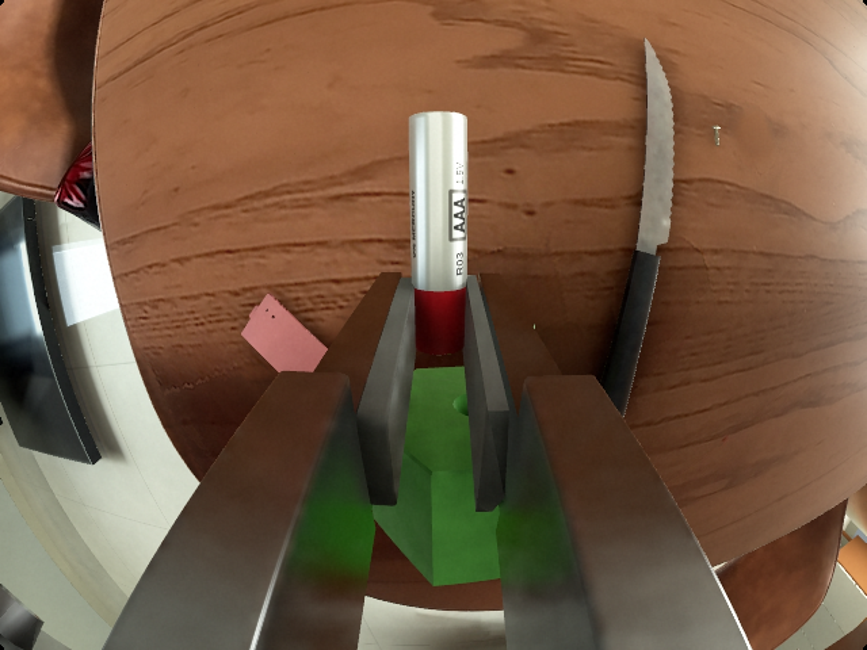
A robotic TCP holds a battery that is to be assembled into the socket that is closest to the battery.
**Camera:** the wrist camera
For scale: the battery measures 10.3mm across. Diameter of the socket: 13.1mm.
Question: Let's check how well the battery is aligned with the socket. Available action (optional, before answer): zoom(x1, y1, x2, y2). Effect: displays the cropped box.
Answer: zoom(270, 180, 620, 530)
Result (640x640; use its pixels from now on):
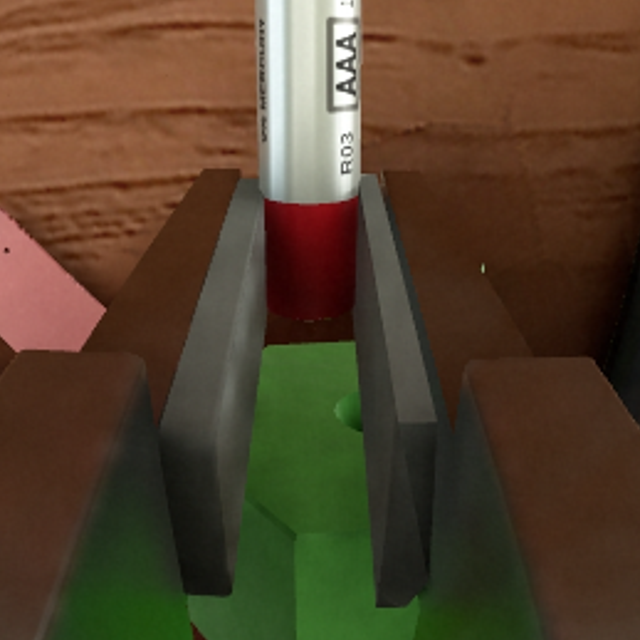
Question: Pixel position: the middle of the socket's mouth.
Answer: (386, 410)
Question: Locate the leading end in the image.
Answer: (309, 311)
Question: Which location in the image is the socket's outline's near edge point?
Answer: (388, 435)
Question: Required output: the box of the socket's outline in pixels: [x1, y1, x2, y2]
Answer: [335, 387, 437, 435]
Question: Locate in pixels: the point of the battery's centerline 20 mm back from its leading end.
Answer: (308, 126)
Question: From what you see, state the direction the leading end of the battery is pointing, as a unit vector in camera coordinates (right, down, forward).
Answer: [0.01, 0.94, 0.35]
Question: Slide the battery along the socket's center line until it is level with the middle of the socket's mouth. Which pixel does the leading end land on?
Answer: (310, 438)
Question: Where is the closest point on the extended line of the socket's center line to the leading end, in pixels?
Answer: (391, 291)
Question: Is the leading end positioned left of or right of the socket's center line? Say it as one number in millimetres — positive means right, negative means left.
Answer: -9.2
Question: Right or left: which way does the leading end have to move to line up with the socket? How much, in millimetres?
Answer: 9.2 mm right
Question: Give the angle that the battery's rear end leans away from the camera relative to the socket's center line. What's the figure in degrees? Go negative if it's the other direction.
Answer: -4.7
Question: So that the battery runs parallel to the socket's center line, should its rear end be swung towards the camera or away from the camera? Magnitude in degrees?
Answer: 4.7° away
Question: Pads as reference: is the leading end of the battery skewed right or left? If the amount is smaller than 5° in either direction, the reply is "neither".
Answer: neither
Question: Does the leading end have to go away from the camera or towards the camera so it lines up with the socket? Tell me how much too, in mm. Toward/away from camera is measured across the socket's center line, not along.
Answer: 7.5 mm away
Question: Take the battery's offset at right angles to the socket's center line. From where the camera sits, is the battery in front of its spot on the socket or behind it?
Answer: in front
